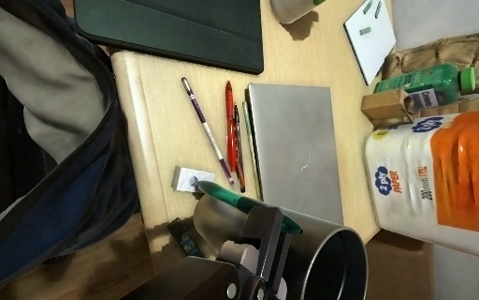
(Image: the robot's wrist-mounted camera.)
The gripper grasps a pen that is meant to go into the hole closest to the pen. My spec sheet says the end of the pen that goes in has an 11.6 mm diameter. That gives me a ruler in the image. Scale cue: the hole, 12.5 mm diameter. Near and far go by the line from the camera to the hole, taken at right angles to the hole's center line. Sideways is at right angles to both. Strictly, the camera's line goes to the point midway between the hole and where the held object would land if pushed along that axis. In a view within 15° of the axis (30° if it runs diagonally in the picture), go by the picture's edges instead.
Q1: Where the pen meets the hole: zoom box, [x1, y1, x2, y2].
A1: [150, 120, 250, 220]
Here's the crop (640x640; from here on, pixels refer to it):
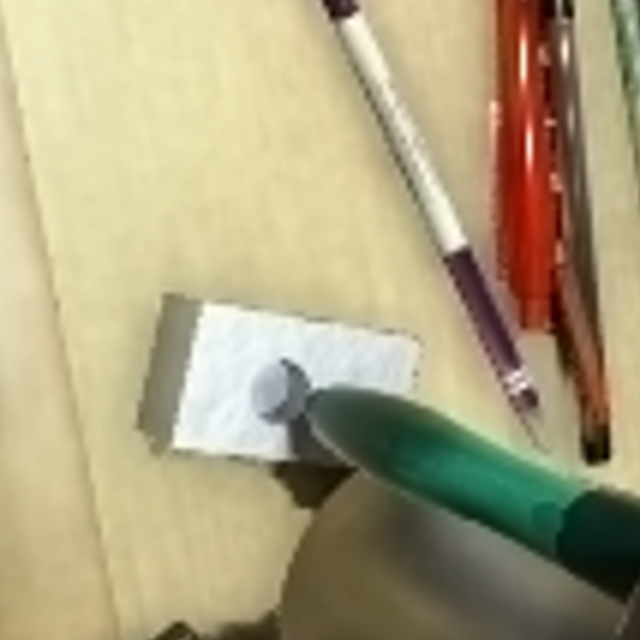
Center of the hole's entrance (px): (280, 392)
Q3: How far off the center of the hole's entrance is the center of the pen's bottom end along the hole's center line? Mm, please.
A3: Can't tell exactly from this far: probably 14 to 40 mm. A closer look would help.
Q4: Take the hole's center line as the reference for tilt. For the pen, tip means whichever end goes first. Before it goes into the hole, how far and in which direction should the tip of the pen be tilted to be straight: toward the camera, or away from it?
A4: 2° away from the camera
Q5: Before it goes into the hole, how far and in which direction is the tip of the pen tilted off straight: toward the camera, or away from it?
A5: 2° toward the camera
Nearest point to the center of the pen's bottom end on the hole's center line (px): (318, 406)
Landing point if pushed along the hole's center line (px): (281, 390)
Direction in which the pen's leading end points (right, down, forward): [-0.56, -0.03, 0.83]
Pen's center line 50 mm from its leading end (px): (446, 464)
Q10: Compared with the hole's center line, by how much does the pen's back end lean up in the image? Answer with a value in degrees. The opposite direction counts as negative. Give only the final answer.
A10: -2
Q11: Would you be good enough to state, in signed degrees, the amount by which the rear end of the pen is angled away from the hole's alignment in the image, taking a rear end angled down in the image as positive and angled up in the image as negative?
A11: +2°
